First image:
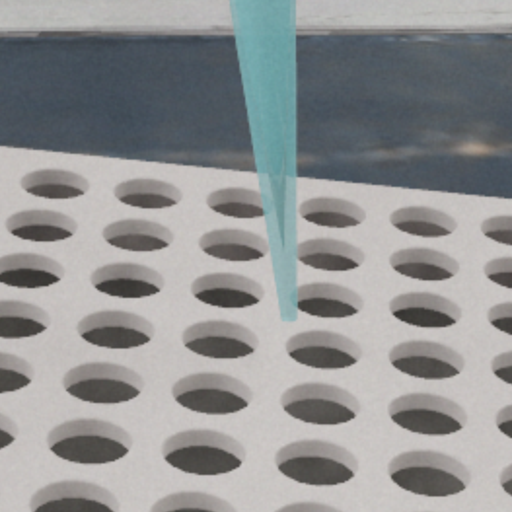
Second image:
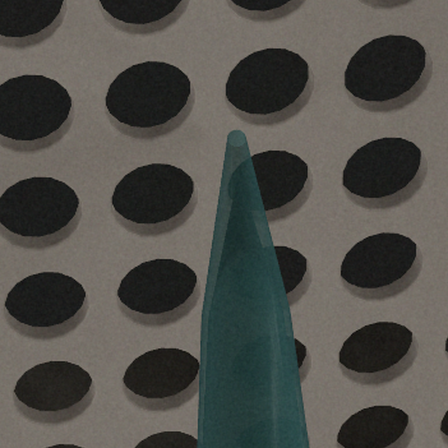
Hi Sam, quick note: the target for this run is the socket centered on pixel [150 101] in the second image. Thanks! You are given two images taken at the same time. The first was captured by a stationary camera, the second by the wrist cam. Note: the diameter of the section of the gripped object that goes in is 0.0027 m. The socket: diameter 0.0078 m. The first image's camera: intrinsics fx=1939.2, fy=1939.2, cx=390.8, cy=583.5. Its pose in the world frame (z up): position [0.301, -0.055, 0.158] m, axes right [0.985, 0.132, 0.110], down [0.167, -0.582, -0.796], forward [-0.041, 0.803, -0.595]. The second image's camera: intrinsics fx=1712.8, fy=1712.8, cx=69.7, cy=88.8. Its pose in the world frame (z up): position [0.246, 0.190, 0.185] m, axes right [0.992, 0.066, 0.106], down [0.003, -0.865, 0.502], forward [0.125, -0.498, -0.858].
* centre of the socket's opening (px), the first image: (220, 338)
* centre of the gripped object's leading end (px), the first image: (289, 319)
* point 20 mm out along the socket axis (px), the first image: (232, 156)
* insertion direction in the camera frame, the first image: [-0.11, 0.80, 0.60]
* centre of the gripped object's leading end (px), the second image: (236, 138)
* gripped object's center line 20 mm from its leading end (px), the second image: (242, 244)
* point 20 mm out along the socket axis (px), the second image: (188, 233)
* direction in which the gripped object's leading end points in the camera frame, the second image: [0.07, -0.37, 0.93]
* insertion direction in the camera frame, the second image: [-0.11, -0.50, 0.86]
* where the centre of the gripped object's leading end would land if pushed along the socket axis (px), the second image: (227, 113)
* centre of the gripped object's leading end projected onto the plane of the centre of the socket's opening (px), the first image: (286, 355)
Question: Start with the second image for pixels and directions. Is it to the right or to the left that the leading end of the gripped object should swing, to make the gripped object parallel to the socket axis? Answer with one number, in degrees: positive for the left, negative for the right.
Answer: 7.0
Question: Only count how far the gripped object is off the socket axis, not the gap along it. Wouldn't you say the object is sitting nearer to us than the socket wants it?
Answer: No
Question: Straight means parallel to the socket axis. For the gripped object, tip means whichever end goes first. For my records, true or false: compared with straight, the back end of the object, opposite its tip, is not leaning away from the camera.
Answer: True
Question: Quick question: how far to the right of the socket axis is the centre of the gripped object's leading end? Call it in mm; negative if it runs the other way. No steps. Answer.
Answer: 6
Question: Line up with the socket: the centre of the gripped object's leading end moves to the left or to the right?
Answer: left
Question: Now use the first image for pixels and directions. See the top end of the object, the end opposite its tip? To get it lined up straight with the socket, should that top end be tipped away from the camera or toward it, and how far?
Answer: Toward the camera, 9.4 degrees.
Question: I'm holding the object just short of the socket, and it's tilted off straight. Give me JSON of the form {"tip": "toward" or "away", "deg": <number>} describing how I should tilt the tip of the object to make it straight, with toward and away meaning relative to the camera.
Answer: {"tip": "away", "deg": 9.4}
